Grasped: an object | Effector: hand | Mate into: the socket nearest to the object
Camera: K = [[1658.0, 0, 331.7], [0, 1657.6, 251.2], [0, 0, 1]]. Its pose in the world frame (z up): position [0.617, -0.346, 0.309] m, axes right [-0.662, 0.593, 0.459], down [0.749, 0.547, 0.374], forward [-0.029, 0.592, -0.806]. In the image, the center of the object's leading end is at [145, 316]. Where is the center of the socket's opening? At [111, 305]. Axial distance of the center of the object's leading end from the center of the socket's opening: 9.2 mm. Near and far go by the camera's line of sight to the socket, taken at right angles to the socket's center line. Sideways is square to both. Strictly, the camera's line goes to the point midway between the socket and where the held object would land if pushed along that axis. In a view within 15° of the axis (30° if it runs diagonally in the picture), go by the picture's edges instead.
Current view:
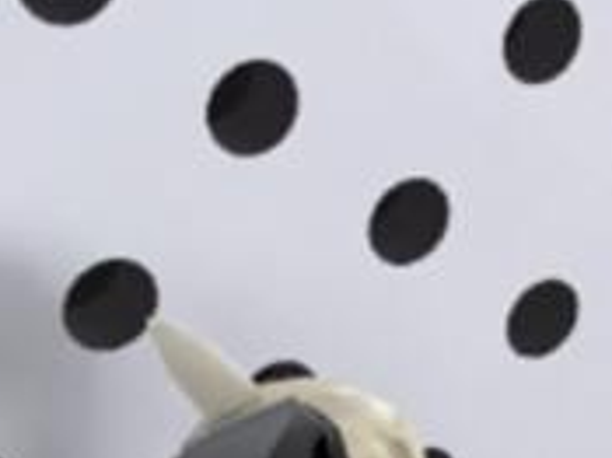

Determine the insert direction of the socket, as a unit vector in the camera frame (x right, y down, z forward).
[-0.46, -0.37, 0.81]

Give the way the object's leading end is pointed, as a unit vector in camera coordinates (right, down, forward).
[-0.47, -0.37, 0.80]

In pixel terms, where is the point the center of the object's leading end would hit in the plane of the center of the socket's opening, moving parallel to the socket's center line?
[111, 279]

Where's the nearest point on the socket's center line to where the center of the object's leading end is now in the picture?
[144, 343]

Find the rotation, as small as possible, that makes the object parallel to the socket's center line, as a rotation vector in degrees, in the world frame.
[1, 1, 0]

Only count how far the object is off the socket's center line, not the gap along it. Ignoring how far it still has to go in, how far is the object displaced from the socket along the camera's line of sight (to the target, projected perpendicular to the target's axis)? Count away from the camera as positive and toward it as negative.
-2 mm

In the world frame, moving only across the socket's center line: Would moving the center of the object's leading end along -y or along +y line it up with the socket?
+y

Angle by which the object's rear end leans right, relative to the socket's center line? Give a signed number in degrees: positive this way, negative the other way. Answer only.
0.8

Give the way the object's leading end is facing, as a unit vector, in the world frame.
[0.01, -0.01, -1.00]

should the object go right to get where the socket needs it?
no

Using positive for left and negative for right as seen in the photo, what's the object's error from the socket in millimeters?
-2 mm
